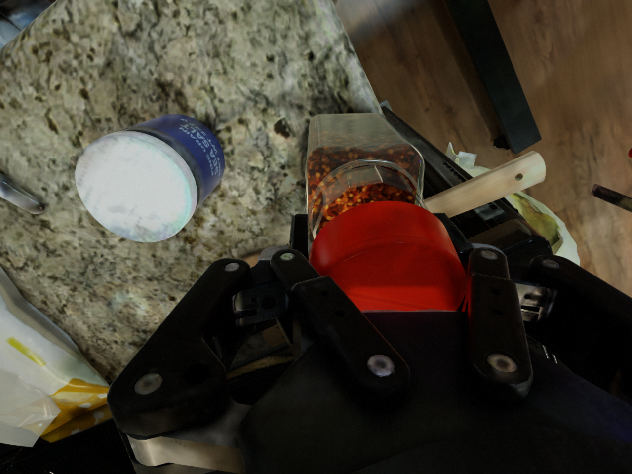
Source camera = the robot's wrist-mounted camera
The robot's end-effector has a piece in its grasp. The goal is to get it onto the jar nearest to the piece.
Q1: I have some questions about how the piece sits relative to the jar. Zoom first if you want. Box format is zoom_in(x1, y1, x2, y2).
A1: zoom_in(240, 110, 510, 380)
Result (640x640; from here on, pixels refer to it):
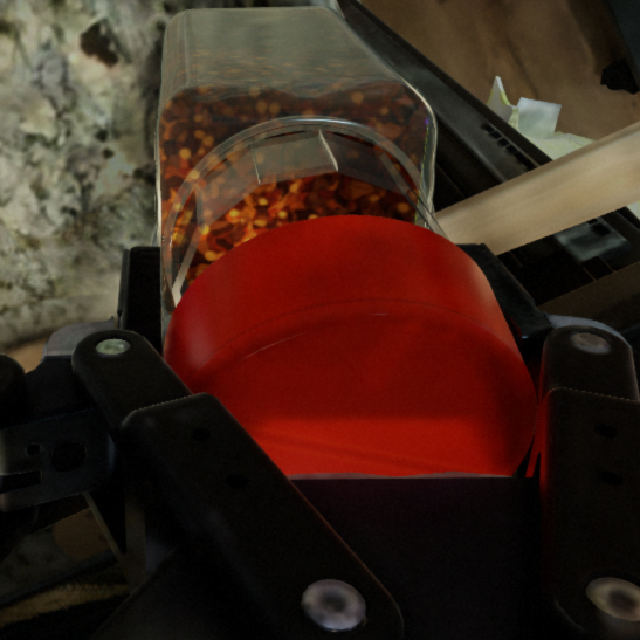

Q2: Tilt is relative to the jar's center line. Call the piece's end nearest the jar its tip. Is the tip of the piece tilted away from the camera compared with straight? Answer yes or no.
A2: no

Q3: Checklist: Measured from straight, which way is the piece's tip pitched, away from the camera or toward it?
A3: The tip is pitched 11° toward the camera.

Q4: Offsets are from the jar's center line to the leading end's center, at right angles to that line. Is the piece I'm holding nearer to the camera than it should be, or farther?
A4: It's farther than it should be.

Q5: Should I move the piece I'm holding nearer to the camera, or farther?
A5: I should move it nearer.

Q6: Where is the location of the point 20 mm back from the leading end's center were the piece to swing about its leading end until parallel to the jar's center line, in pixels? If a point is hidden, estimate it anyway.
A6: x=349, y=421

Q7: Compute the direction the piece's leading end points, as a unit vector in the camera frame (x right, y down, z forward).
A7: [-0.01, -0.65, 0.76]

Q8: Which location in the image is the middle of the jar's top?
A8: x=314, y=299

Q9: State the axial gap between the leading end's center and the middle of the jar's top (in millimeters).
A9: 8.7 mm

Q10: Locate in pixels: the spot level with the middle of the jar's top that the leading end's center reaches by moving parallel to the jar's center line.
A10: x=320, y=325

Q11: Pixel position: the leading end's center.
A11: x=328, y=350

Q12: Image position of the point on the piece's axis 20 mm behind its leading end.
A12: x=346, y=441

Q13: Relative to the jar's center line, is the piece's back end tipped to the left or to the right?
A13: Left

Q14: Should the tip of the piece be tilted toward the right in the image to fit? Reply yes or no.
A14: no

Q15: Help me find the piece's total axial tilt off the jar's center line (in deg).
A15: 12°
